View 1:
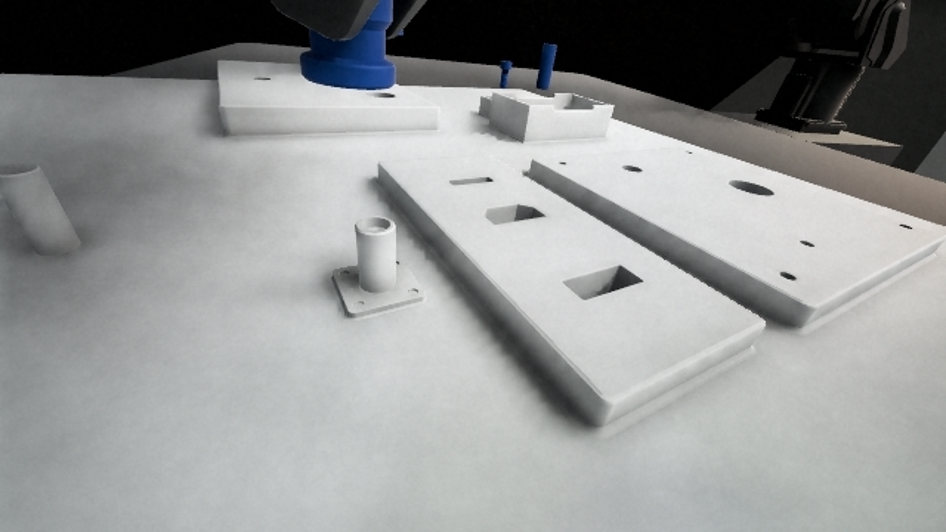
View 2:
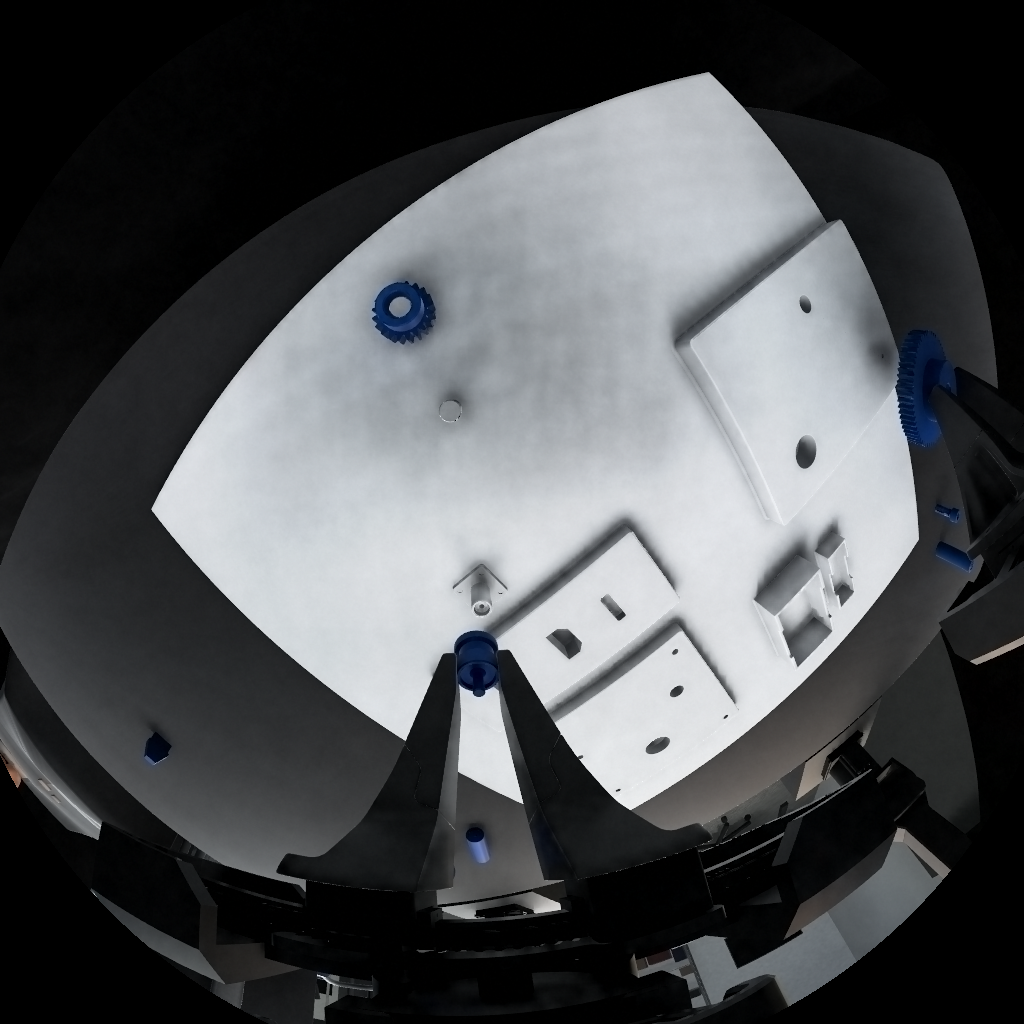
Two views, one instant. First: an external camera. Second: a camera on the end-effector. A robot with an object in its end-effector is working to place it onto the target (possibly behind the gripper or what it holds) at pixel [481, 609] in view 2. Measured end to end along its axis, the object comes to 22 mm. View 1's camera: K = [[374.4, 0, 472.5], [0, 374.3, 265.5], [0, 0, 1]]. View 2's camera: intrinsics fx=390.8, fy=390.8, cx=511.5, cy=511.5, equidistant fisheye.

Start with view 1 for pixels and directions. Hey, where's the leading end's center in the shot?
[350, 81]
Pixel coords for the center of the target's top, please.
[375, 224]
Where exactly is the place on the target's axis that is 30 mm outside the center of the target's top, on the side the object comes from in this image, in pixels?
[368, 64]
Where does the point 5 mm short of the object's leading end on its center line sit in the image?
[348, 46]
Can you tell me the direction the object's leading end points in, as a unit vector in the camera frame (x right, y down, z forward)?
[-0.13, 0.83, 0.54]
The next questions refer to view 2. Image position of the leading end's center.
[475, 647]
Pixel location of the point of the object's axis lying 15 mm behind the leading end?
[478, 677]
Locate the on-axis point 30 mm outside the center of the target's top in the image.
[486, 655]
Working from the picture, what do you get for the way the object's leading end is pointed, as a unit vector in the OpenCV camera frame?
[-0.12, -0.32, 0.94]
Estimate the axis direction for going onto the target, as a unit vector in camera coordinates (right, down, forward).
[-0.11, -0.29, 0.95]
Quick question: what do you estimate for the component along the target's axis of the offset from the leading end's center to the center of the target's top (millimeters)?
27
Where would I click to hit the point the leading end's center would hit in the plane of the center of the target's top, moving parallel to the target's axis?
[473, 605]
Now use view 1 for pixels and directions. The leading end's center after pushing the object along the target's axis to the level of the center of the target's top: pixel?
[360, 229]
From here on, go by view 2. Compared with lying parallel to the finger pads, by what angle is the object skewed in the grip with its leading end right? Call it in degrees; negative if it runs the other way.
0
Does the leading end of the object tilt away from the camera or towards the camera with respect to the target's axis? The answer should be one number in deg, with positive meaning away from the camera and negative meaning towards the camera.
-1
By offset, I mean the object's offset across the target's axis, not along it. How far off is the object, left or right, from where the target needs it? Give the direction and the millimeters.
3 mm left
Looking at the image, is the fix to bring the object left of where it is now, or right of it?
The fix is to bring it right.
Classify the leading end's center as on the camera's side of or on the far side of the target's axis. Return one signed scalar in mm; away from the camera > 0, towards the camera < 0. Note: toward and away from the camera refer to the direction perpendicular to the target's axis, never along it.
-2
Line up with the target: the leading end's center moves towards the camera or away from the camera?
away
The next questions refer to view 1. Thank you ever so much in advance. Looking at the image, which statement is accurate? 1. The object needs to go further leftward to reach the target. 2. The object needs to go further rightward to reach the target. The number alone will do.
2
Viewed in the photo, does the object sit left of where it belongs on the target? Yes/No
Yes
